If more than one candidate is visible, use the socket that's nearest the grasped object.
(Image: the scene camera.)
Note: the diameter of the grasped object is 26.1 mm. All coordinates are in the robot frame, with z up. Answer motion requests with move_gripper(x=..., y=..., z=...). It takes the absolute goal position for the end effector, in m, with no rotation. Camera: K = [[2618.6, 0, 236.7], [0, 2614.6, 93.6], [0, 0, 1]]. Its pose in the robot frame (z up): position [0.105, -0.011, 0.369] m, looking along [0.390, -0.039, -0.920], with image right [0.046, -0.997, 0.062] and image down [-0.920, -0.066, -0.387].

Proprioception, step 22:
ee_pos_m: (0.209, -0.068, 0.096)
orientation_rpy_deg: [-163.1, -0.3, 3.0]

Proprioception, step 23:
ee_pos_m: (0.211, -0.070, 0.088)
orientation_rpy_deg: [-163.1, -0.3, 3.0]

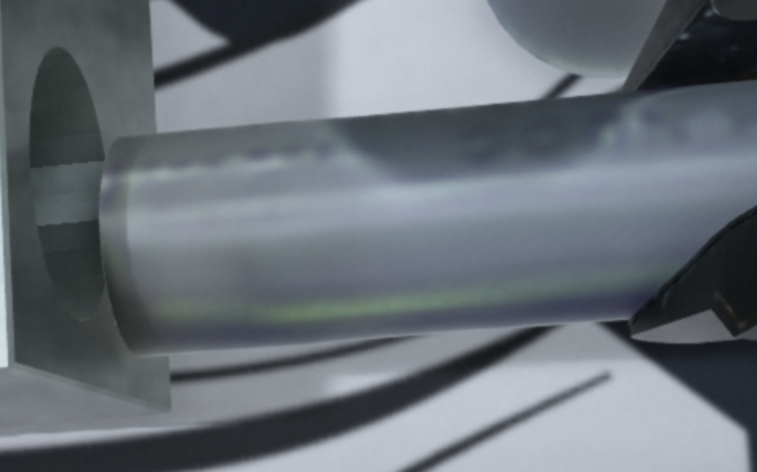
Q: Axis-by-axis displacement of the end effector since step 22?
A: (0.002, -0.002, -0.008)
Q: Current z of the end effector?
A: 0.088
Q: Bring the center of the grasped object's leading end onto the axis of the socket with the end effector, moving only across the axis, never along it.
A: move_gripper(x=0.212, y=-0.064, z=0.106)
